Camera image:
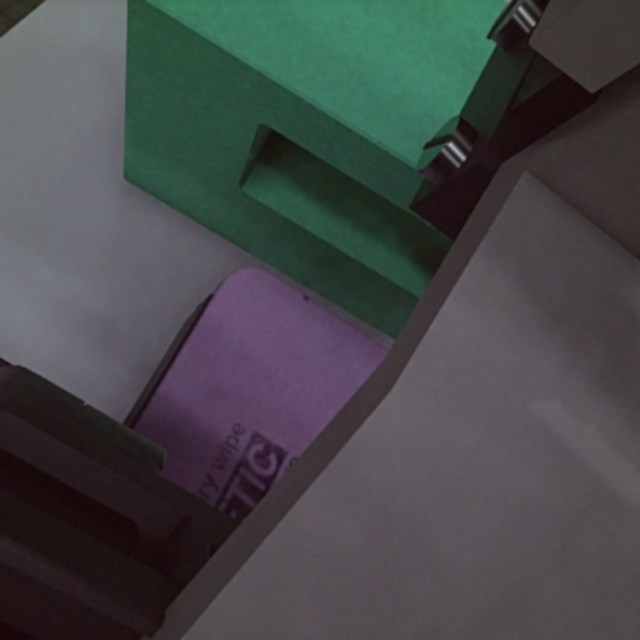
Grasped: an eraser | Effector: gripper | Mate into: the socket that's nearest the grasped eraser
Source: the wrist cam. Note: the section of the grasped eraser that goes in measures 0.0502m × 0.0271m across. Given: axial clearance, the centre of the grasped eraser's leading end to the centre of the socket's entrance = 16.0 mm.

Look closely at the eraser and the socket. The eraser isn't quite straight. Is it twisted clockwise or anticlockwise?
clockwise
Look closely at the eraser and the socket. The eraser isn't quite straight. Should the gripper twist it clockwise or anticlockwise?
anticlockwise
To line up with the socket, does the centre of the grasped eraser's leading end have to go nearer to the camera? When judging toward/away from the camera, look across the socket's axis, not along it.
Yes
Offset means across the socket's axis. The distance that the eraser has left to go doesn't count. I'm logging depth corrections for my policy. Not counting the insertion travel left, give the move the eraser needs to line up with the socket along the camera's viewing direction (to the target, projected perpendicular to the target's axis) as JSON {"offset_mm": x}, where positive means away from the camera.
{"offset_mm": -23}
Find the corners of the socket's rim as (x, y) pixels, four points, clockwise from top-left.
(260, 121), (500, 269), (436, 307), (235, 186)
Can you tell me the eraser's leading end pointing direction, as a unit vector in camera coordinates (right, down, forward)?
[0.43, -0.82, 0.38]
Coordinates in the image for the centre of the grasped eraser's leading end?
(314, 322)
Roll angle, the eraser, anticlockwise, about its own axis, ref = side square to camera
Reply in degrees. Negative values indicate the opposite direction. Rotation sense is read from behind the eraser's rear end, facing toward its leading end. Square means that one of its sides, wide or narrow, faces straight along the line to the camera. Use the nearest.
-13.8
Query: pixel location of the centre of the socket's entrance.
(357, 224)
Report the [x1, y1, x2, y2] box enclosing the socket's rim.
[235, 121, 500, 307]
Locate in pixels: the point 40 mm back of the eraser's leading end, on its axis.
(232, 476)
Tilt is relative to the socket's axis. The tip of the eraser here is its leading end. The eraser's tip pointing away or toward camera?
away
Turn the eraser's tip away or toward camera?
toward
